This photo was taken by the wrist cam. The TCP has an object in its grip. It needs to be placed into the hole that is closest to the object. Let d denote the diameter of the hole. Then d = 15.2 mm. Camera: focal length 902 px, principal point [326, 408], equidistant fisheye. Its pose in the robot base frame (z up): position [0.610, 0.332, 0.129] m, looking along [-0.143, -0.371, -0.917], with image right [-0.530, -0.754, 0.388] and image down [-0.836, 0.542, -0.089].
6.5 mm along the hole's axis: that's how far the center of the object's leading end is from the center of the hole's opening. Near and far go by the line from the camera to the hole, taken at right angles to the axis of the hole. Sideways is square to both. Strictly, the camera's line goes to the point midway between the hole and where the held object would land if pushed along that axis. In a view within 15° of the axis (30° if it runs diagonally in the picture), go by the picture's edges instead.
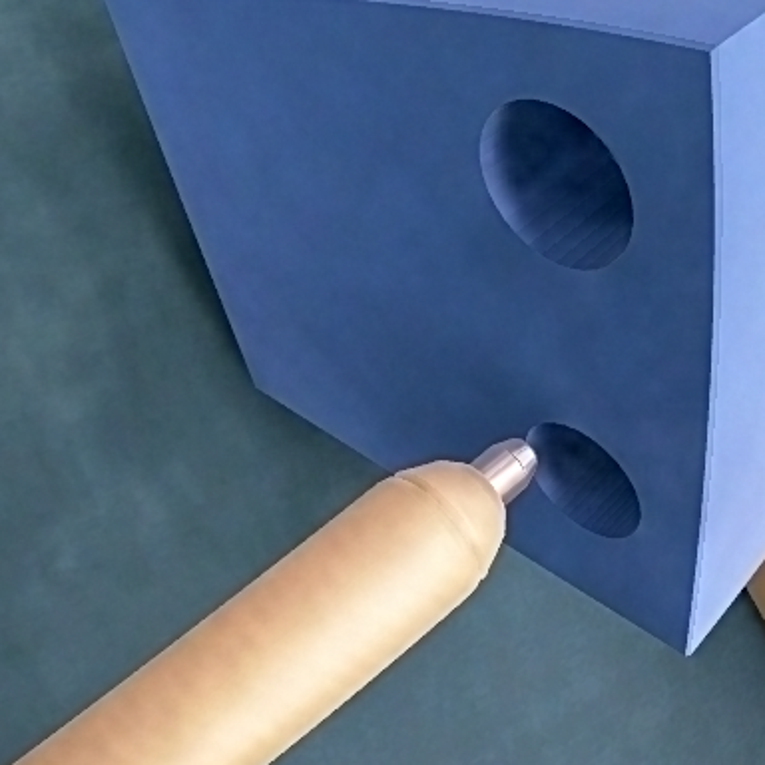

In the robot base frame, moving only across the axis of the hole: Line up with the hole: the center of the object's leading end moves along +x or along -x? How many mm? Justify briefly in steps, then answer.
Move toward the bottom of the picture ≈ 6.0 mm, along [-0.92, -0.04, 0.40]
Move to the far side ≈ 7.9 mm, along [-0.40, -0.02, -0.92]
x: 6.0 × -0.92 + 7.9 × -0.4 = -8.7 mm
Answer: -x, 8.7 mm

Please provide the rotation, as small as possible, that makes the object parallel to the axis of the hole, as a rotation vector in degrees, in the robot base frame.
[4, 0, 1]

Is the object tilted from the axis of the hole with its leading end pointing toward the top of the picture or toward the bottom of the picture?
down

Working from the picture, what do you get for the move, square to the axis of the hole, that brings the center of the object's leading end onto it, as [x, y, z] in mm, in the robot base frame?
[-8.7, -0.4, -4.9]

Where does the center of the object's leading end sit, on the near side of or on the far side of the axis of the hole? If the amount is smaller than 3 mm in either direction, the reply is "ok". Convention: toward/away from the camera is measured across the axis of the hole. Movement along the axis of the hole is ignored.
near side

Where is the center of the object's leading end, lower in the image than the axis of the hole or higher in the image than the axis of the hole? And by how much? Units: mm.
higher, 6.0 mm

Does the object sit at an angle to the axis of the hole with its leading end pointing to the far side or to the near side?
near side
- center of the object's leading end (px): [526, 450]
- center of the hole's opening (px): [581, 482]
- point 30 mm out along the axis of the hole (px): [375, 682]
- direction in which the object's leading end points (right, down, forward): [0.76, -0.57, 0.30]
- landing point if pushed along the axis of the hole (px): [569, 410]
